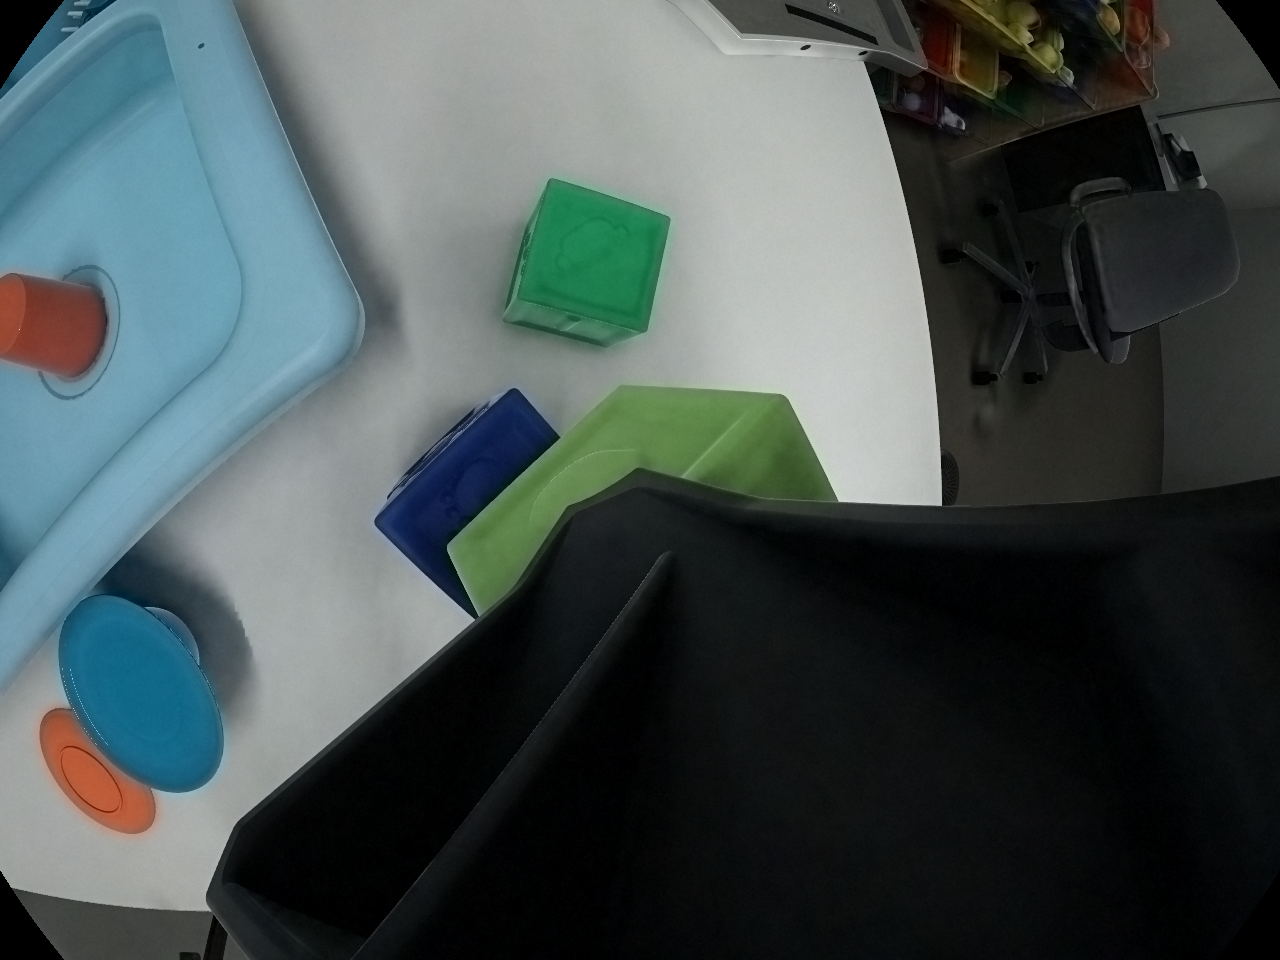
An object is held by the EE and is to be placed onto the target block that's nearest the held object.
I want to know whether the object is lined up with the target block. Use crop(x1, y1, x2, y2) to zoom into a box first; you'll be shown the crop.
crop(170, 230, 790, 850)
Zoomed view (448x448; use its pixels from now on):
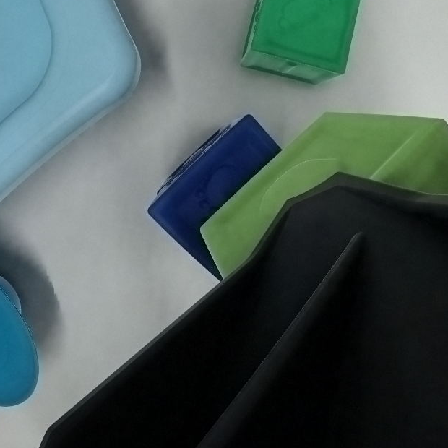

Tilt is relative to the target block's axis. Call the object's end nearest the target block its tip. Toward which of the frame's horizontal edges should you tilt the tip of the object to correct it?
Toward the bottom edge

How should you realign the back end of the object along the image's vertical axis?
Tilt it up

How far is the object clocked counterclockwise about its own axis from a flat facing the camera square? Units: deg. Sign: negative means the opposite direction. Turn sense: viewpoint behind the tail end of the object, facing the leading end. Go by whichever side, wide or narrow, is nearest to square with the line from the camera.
-12.8

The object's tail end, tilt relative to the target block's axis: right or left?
right

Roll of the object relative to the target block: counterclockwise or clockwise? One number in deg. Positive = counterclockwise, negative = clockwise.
-1.3

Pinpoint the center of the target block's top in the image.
(244, 212)

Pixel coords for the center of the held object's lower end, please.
(313, 224)

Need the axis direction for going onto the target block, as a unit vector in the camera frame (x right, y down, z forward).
[-0.37, -0.11, 0.92]

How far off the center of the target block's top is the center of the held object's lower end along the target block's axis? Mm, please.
Unclear from nearly end-on: probably 11 to 26 mm. A side view would help.

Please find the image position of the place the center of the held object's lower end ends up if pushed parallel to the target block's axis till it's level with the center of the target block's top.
(294, 211)
